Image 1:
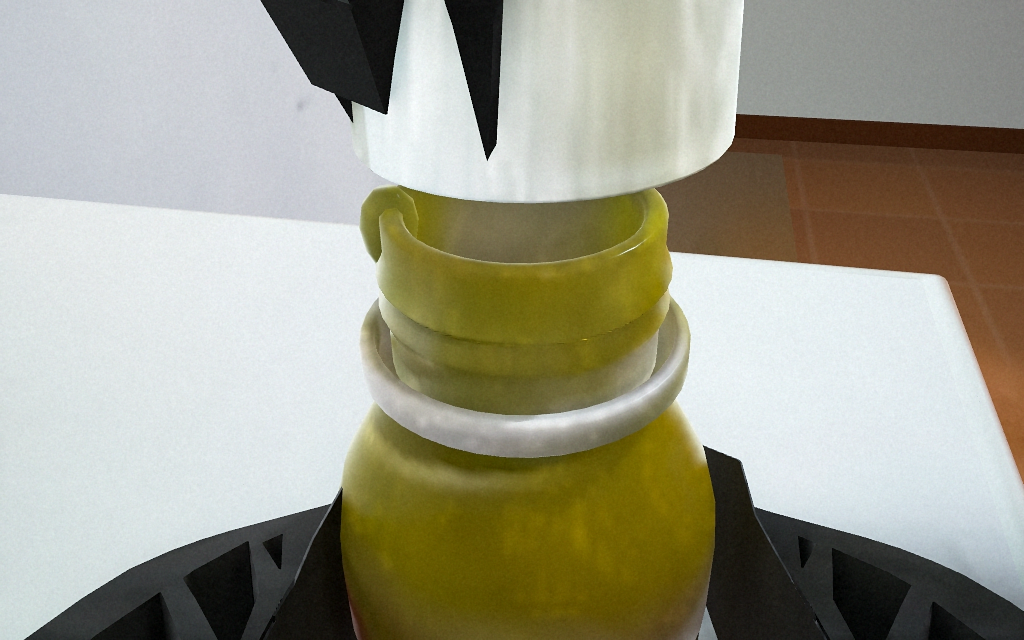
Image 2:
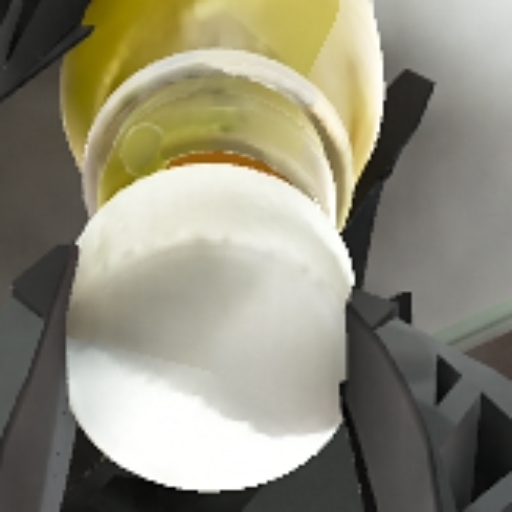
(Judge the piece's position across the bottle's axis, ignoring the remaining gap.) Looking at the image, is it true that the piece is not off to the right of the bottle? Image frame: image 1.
No

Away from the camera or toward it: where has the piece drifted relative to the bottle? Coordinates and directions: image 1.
Toward it

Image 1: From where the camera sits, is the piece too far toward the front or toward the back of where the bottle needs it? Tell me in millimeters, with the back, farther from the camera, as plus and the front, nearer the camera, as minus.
-2 mm

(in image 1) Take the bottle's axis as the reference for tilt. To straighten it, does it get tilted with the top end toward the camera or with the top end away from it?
Top toward

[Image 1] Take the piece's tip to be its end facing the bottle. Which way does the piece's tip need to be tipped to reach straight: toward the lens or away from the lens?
Away from the lens, by 3°.

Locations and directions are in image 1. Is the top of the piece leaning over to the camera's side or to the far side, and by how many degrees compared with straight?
To the far side, 3 degrees.
